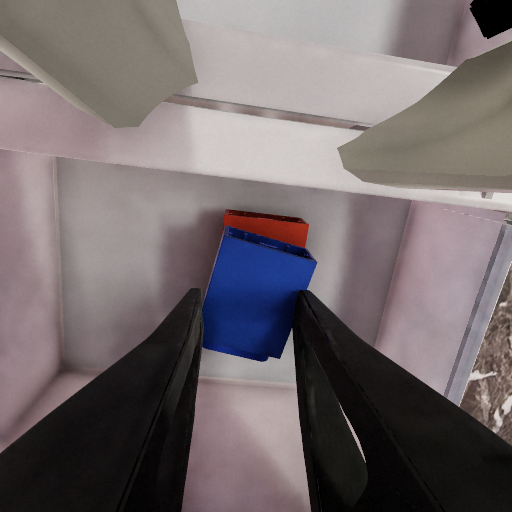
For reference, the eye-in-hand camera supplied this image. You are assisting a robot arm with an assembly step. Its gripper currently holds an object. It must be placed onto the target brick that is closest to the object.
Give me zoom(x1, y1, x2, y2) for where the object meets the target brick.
zoom(120, 190, 320, 390)
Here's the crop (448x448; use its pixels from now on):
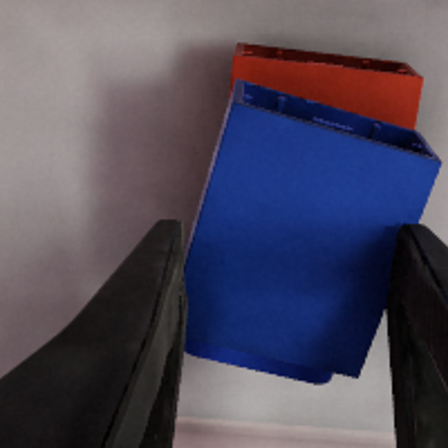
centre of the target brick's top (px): [314, 177]
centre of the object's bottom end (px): [294, 209]
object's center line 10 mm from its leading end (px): [298, 234]
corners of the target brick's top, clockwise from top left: [232, 53], [426, 76], [389, 288], [210, 271]
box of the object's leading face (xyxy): [175, 77, 419, 326]
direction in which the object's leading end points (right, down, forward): [-0.06, -0.30, 0.95]
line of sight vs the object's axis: 23°
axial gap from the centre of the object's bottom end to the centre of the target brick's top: 0.0017 m
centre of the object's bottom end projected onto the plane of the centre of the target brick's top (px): [294, 206]
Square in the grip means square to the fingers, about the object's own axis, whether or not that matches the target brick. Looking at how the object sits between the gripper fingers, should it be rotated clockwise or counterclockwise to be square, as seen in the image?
Counterclockwise
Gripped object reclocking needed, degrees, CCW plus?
+15°
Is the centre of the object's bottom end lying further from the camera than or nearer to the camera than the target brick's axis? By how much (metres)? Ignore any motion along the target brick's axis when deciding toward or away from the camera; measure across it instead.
0.0047 m further
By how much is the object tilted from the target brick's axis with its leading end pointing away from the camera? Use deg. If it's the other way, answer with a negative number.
-2
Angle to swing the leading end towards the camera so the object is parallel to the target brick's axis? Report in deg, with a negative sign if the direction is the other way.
-2
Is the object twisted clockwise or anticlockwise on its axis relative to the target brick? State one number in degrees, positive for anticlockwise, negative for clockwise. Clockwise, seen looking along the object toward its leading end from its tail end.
-10
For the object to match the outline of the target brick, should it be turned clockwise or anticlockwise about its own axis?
anticlockwise
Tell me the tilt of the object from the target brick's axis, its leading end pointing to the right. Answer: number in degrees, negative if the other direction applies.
-1
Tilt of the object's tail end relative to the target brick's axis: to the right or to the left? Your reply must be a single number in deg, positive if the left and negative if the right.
-1
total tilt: 2°
